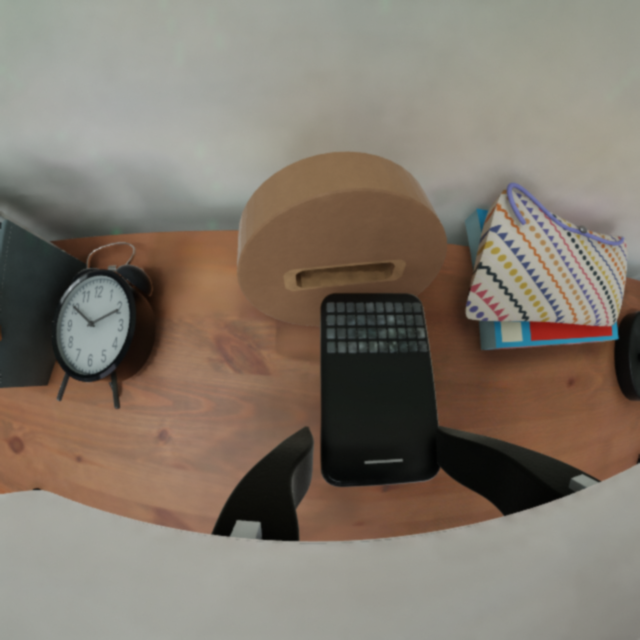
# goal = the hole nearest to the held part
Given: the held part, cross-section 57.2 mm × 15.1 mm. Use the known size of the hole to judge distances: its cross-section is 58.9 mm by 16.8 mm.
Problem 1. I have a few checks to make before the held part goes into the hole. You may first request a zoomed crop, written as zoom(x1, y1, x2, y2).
zoom(220, 140, 570, 490)
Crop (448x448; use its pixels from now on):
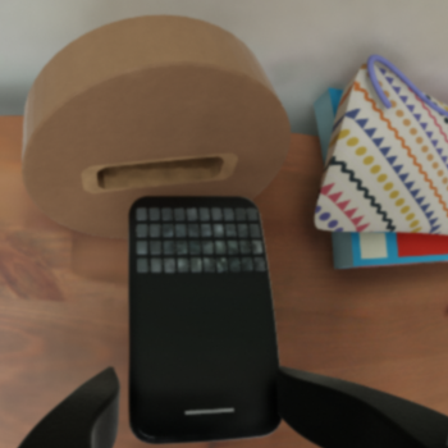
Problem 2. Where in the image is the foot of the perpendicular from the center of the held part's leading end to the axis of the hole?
(168, 204)
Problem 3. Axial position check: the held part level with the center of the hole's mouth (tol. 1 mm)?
no
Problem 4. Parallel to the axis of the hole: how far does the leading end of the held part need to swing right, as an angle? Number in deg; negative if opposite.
-8
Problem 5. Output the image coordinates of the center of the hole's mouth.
(161, 172)
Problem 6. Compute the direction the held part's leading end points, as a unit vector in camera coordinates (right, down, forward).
[0.00, -0.89, 0.45]
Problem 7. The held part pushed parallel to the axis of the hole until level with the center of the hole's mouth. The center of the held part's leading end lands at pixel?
(184, 169)
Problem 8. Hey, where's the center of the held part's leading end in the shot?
(193, 201)
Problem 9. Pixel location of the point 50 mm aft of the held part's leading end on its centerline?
(201, 311)
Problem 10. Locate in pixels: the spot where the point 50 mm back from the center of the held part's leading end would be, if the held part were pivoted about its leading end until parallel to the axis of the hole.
(218, 308)
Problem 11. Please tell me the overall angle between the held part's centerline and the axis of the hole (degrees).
8°
